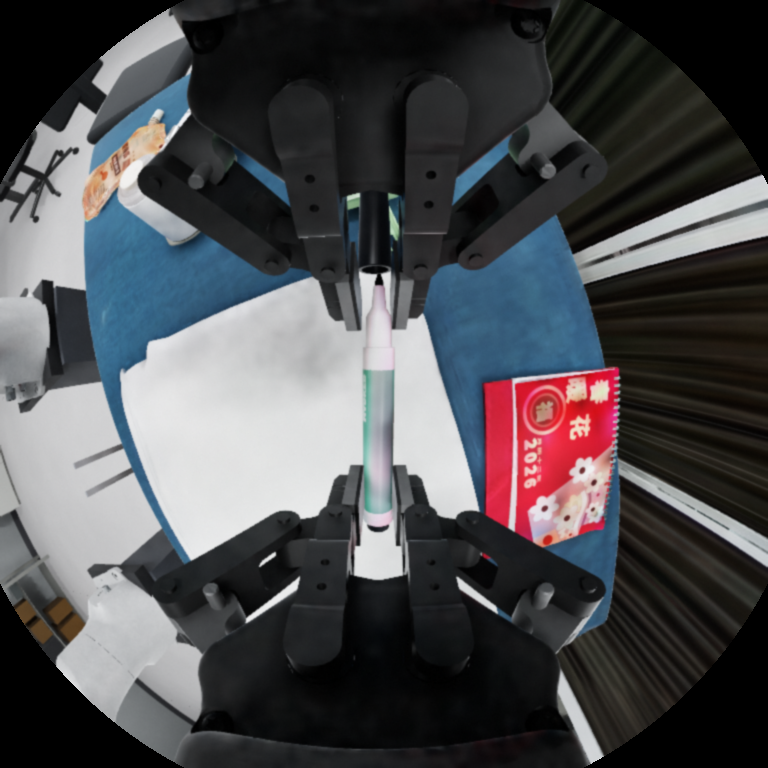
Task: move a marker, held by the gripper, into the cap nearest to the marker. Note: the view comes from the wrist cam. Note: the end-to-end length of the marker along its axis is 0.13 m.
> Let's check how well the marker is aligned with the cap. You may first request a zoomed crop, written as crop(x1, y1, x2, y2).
crop(330, 240, 430, 340)
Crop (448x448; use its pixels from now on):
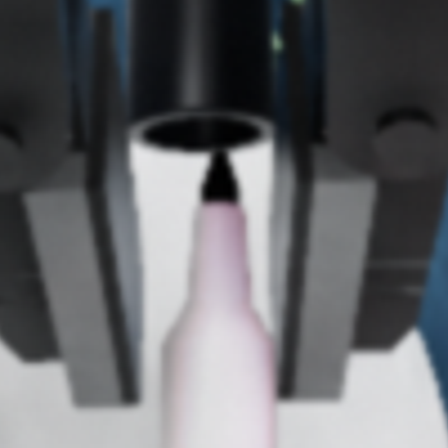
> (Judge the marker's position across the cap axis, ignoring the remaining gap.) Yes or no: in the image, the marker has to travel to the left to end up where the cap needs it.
Yes
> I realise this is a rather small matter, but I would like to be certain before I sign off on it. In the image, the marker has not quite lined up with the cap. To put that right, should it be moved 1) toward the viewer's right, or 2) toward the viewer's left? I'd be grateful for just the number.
2
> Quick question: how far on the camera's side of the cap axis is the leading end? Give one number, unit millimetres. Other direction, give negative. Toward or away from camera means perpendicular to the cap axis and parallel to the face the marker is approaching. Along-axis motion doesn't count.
-0.1
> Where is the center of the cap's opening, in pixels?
(202, 134)
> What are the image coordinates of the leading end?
(220, 151)
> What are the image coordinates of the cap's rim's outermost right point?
(262, 133)
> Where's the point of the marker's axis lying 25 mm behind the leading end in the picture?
(218, 391)
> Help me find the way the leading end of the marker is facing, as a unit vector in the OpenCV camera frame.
[0.01, -0.99, -0.14]
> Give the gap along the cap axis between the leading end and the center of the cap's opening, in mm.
2.0 mm
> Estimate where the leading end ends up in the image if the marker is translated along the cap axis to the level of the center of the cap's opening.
(220, 134)
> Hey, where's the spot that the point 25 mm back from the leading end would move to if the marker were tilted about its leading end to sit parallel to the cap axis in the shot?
(225, 390)
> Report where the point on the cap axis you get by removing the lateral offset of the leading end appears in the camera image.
(202, 152)
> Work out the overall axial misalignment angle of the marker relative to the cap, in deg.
4°
